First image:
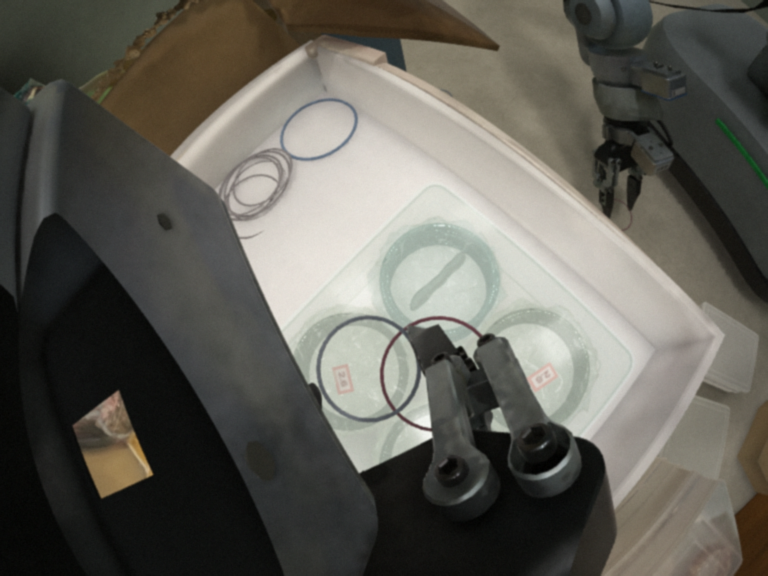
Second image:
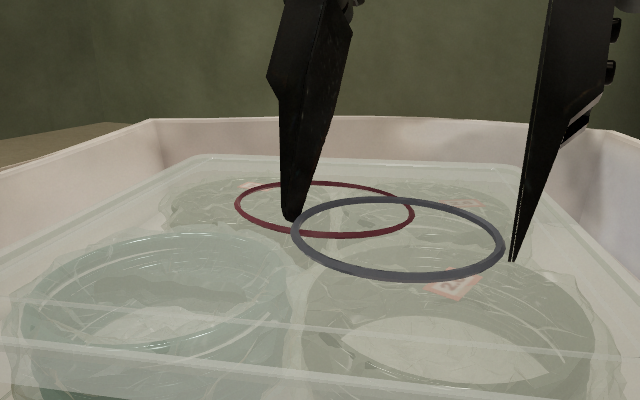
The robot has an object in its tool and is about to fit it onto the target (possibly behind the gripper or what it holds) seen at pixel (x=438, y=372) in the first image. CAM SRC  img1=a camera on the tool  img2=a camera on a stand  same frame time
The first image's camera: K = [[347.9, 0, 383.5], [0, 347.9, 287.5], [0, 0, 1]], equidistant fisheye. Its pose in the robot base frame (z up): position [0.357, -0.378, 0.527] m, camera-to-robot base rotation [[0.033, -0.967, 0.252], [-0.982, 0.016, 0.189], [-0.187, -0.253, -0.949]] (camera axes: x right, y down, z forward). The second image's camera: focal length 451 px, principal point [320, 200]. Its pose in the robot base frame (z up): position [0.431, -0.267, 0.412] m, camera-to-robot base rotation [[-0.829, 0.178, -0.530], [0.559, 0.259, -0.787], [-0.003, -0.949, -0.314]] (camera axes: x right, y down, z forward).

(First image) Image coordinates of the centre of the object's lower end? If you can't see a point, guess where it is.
[367, 368]
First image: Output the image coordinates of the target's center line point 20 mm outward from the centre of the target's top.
[437, 372]
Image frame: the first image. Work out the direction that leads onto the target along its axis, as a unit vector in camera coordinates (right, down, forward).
[0.19, 0.25, 0.95]
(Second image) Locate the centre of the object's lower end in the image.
[394, 234]
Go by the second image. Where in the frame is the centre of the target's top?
[321, 209]
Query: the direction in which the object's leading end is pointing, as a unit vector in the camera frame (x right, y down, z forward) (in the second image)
[-0.01, 0.95, 0.31]
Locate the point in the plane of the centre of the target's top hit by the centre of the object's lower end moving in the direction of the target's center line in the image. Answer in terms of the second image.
[393, 247]
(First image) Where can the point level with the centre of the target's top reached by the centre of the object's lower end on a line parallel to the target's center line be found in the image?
[369, 369]
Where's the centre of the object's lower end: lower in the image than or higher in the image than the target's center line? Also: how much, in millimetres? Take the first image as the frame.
2 mm higher
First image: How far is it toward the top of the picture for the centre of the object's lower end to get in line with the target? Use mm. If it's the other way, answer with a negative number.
-2
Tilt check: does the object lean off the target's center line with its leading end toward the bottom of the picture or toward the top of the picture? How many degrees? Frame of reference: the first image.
1° up
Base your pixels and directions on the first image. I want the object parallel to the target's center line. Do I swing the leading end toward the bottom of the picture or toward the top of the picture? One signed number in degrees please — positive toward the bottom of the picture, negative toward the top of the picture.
+1
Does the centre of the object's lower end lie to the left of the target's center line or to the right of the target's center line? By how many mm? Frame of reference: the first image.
33 mm left
